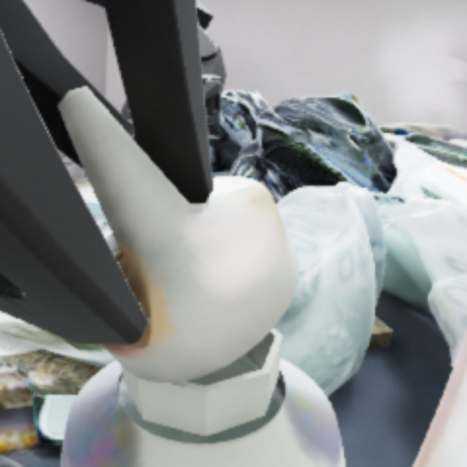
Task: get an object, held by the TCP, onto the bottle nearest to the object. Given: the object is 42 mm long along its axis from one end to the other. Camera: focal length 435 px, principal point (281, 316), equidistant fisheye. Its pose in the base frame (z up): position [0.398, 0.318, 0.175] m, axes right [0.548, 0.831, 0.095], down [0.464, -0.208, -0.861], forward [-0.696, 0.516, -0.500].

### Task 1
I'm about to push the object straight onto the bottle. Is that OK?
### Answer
No. Swing the object's top 27 degrees to the right and 14 degrees away from the viewer, pivoting on its lower end. Then guide it straight on.
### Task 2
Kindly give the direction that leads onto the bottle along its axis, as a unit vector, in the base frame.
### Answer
[0.00, 0.00, -1.00]
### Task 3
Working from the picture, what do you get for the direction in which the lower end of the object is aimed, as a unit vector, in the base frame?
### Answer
[-0.01, 0.51, -0.86]
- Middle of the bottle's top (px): (200, 337)
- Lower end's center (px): (201, 296)
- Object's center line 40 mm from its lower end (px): (74, 100)
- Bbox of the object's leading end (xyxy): [116, 228, 300, 385]
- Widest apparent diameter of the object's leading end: 207 px
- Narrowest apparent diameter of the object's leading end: 126 px
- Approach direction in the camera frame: [-0.09, 0.86, 0.50]
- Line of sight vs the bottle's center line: 57 degrees
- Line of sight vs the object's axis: 54 degrees
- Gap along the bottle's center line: 9 mm
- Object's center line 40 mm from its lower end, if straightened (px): (211, 61)
